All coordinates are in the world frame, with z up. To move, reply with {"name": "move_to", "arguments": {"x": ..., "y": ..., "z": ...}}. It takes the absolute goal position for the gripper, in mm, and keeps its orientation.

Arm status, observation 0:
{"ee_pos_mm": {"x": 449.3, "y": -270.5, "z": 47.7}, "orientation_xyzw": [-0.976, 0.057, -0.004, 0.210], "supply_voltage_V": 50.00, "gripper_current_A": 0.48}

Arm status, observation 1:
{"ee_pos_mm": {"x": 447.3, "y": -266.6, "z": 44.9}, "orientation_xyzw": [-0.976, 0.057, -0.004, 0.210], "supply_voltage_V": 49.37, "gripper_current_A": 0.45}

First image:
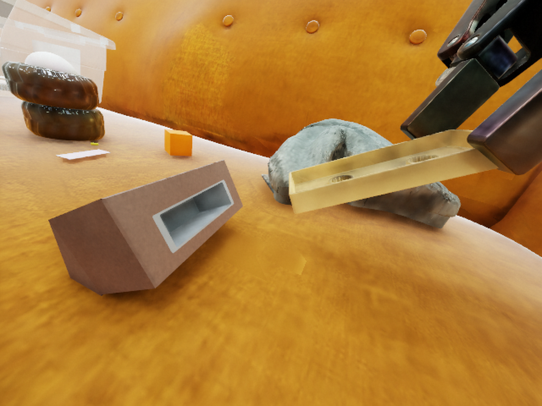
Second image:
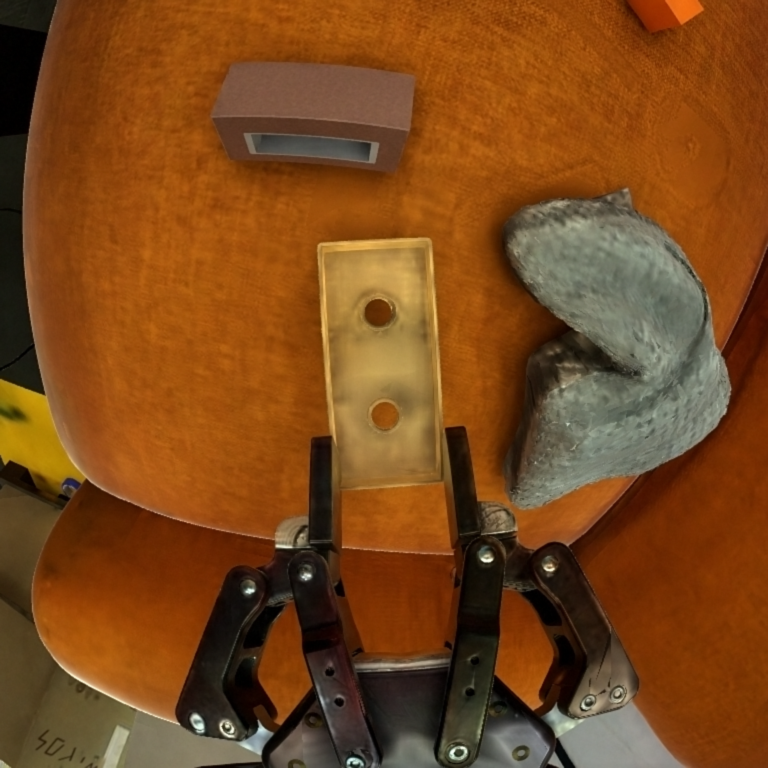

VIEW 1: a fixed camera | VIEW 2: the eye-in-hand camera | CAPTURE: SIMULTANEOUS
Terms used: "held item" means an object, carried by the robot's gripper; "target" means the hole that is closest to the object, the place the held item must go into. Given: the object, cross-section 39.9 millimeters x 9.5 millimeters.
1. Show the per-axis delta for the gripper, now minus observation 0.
{"x": -2.0, "y": 3.9, "z": -2.8}

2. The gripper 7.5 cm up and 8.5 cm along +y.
{"name": "move_to", "arguments": {"x": 447.3, "y": -181.6, "z": 119.9}}

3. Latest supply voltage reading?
49.37 V
